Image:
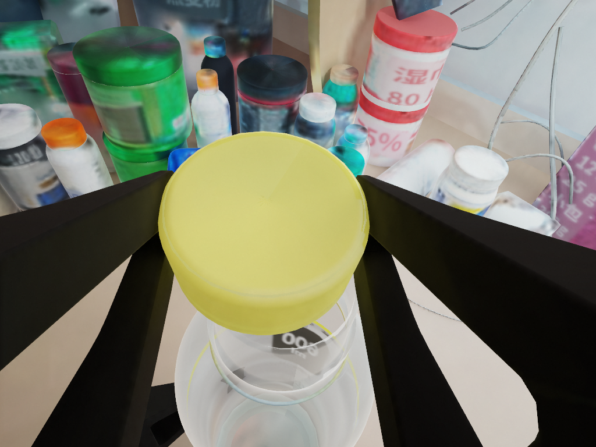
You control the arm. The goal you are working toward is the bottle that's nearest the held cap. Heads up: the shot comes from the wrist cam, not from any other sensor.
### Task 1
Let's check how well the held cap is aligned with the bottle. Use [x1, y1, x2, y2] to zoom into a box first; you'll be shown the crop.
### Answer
[80, 117, 410, 447]
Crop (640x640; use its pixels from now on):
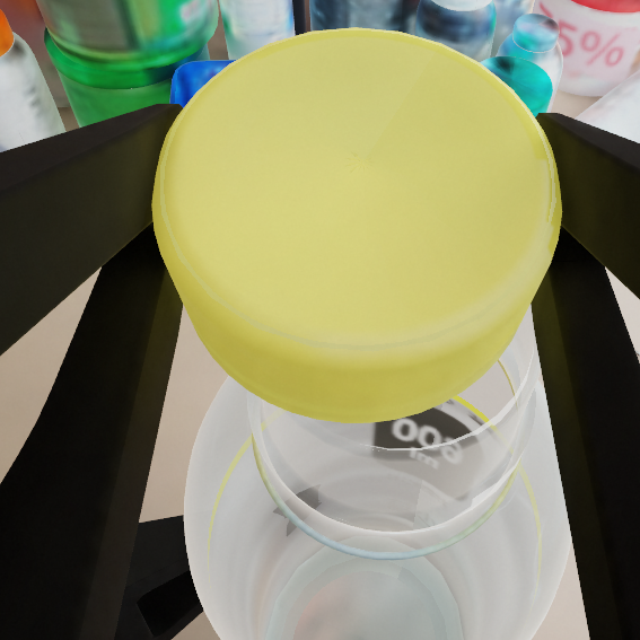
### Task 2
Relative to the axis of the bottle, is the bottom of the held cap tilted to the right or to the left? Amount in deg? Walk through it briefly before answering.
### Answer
Bottom at (360, 252)
10 mm back along its center line: (361, 208)
If it were straight, that would be at (361, 198)
The difference has a component of 1.4 px to the right
At about 9.12 px/mm, that's 1.4 / 9.12 = 0.2 mm
Its top leans asin(0.2 / 10) = 1° that way, so its bottom points to the left
Answer: 1° left
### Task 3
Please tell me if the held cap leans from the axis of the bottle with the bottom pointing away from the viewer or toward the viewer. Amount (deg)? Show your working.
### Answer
If it were straight, the held cap would be seen about 37° from end-on
It's seen about 29° from end-on
Its top leans 37 - 29 = 8° toward the viewer, so its bottom points away from the viewer
Answer: 8° away
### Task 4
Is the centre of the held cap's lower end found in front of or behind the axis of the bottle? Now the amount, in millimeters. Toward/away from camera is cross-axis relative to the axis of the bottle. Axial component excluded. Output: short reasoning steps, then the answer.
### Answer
Bottom at (360, 252), bottle at (400, 315)
Gap along the axis ≈ 7.4 mm
Pushed straight on, it lands at (360, 287)
Its miss has a component of 26.7 px away from the viewer
Scale that way ≈ 6.63 px/mm
Offset = 26.7 / 6.63 = 4.0 mm
Answer: 4.0 mm behind
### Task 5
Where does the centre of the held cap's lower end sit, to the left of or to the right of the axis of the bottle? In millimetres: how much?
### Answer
5.3 mm left
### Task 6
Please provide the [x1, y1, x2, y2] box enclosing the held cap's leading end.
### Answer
[183, 120, 529, 425]
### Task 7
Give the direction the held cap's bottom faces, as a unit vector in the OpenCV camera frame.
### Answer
[-0.09, 0.55, 0.83]
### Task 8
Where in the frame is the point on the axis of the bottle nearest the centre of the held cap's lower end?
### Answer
(403, 282)
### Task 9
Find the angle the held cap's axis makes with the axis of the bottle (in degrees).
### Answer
8
